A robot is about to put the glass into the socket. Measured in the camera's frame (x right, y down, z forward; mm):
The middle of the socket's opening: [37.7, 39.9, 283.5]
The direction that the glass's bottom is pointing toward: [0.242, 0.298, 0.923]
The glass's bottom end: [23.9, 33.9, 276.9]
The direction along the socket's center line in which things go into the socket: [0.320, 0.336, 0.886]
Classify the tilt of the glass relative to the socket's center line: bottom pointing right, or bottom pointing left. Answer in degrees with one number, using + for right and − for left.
-5
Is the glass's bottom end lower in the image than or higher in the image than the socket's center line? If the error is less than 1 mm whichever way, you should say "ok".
Higher
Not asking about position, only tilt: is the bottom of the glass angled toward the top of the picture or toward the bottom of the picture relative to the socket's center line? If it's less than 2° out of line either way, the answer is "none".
Up
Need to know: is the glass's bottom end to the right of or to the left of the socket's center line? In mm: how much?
10.4 mm left
